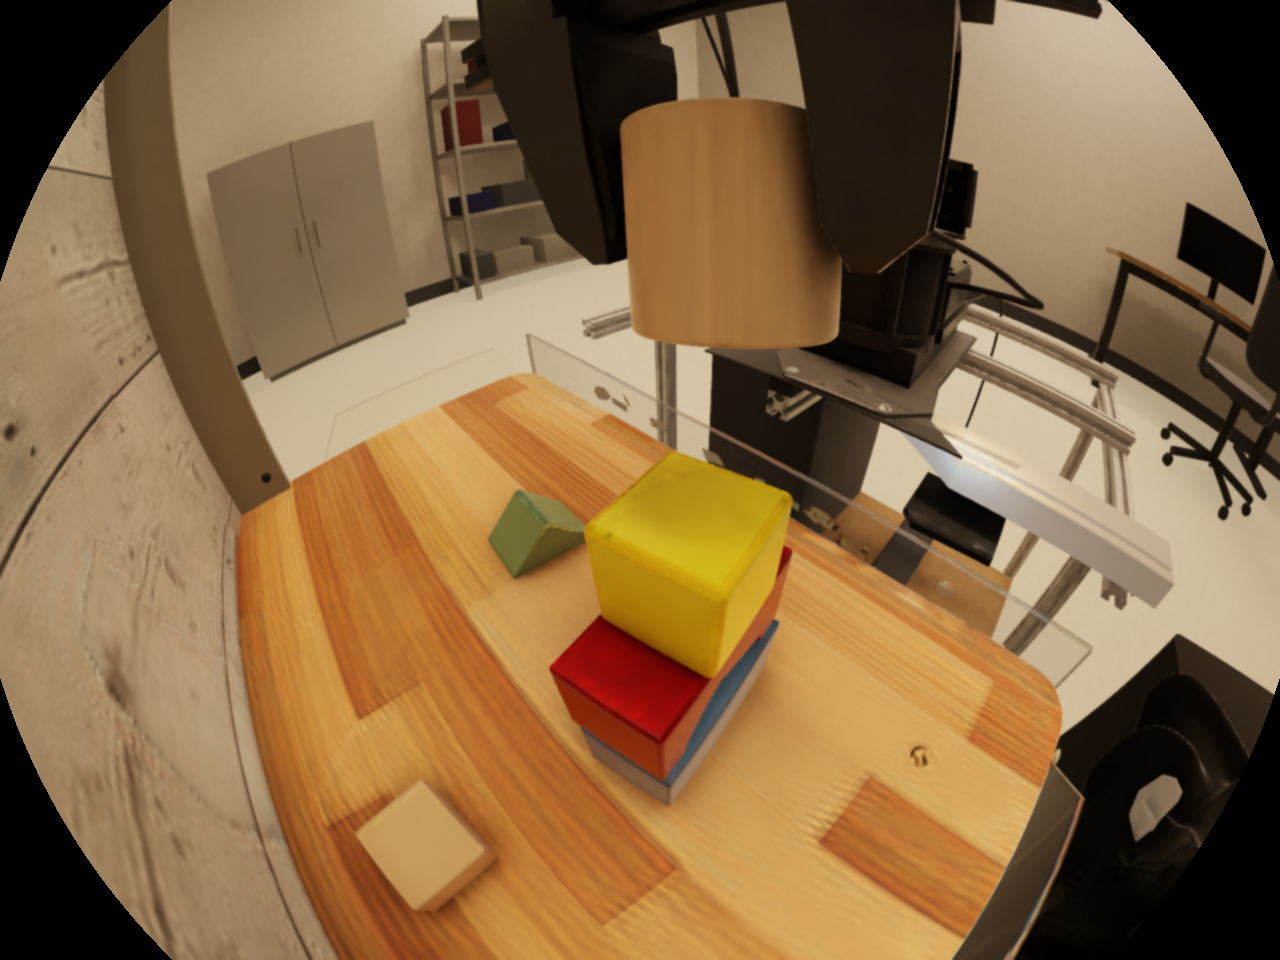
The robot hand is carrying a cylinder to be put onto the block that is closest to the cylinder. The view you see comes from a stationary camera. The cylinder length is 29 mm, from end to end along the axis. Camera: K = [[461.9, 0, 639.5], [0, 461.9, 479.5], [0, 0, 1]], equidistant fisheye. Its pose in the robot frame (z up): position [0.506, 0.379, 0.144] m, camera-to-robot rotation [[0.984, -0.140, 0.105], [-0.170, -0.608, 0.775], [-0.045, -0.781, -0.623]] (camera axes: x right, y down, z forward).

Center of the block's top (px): (693, 508)
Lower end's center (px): (734, 327)
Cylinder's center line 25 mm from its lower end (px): (731, 152)
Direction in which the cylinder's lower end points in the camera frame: [0.05, 0.87, 0.48]
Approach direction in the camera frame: [0.04, 0.78, 0.62]
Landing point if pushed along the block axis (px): (722, 506)

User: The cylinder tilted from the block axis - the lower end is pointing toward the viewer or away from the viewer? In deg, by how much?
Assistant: Toward, 9°

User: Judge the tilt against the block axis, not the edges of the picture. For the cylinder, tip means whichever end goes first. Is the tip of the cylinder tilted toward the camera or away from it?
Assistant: toward

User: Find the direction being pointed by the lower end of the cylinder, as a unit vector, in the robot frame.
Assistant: [-0.02, -0.17, -0.99]

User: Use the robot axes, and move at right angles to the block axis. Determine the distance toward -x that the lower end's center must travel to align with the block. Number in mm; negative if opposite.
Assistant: 5

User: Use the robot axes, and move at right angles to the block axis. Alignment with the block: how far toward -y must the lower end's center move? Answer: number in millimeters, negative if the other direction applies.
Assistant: -1

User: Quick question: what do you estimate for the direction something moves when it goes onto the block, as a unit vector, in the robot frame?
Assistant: [0.00, 0.00, -1.00]

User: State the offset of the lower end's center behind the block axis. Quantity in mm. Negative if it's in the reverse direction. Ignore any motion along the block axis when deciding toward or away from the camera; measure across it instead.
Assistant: 1

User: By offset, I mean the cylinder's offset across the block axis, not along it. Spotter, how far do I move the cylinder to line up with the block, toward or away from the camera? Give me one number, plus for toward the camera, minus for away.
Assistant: +1 mm

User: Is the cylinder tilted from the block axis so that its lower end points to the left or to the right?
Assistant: Right

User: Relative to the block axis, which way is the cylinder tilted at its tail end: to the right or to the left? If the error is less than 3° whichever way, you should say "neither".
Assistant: neither
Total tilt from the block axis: 10°
